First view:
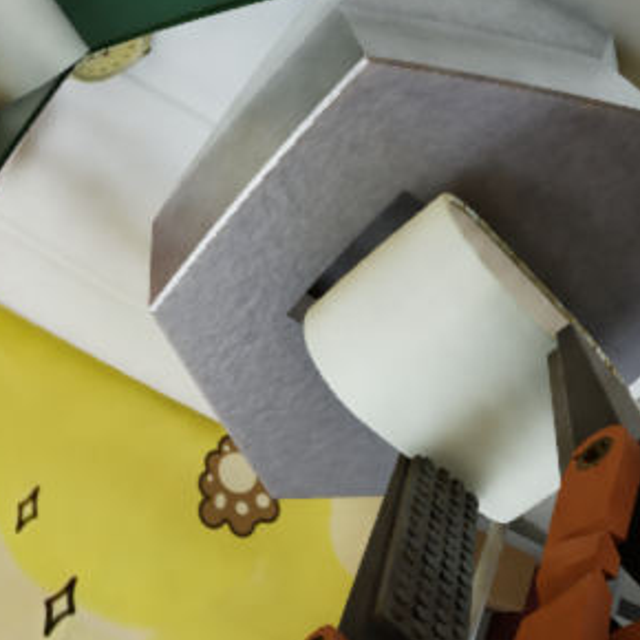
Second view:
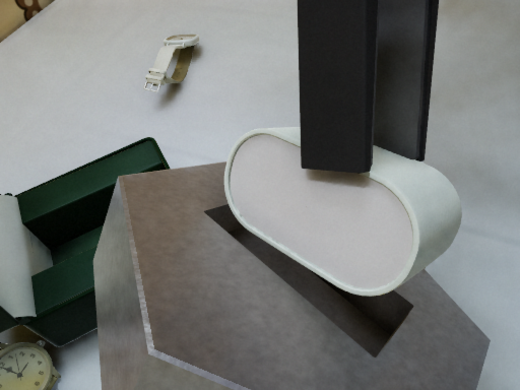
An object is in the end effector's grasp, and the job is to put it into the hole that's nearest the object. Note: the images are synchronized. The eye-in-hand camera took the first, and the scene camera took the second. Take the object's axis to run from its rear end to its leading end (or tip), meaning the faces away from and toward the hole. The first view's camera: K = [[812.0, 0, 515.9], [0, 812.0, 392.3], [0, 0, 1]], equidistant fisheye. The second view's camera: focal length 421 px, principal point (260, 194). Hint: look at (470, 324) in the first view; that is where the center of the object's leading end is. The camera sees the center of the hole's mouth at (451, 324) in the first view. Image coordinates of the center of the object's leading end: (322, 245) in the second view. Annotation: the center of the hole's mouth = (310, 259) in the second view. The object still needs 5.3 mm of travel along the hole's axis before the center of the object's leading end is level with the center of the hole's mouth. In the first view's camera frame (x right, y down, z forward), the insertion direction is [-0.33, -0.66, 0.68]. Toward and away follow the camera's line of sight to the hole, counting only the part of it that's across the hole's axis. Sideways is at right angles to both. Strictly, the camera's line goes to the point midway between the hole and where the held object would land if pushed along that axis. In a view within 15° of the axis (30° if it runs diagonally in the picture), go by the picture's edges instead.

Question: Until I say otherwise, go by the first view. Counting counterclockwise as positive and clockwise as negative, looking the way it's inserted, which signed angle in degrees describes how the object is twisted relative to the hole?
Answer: -5.1°
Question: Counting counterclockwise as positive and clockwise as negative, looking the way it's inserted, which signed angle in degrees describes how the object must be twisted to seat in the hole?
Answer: 5.1°
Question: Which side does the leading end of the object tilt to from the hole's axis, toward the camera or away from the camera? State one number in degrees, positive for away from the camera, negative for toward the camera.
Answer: 9.7
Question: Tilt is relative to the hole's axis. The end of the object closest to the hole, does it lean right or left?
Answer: It leans right.
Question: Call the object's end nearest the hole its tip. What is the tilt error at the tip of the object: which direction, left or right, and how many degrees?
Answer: Right, 5.1°
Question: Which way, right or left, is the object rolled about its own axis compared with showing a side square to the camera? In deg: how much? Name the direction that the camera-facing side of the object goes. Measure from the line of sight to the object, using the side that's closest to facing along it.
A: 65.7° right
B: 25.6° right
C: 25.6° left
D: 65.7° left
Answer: C
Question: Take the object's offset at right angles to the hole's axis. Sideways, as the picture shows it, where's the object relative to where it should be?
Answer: Too far right
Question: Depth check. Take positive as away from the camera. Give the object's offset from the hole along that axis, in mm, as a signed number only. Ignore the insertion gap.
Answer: -1.9
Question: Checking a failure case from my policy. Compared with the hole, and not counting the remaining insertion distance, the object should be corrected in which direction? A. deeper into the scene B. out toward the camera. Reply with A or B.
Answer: A
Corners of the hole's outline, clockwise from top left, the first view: (404, 186), (593, 335), (487, 430), (284, 314)
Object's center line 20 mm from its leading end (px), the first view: (483, 368)
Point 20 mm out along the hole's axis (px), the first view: (473, 373)
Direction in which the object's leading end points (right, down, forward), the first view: [-0.20, -0.58, 0.79]
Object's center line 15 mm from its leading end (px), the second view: (334, 210)
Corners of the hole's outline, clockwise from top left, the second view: (202, 210), (266, 193), (414, 306), (375, 359)
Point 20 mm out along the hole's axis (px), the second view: (334, 216)
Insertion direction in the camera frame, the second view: [-0.39, 0.82, 0.42]
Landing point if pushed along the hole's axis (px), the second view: (315, 255)
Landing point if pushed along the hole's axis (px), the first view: (464, 312)
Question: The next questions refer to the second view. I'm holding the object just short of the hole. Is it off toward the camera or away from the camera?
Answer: It's off away from the camera.
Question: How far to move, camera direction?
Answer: 4.6 mm toward the camera.
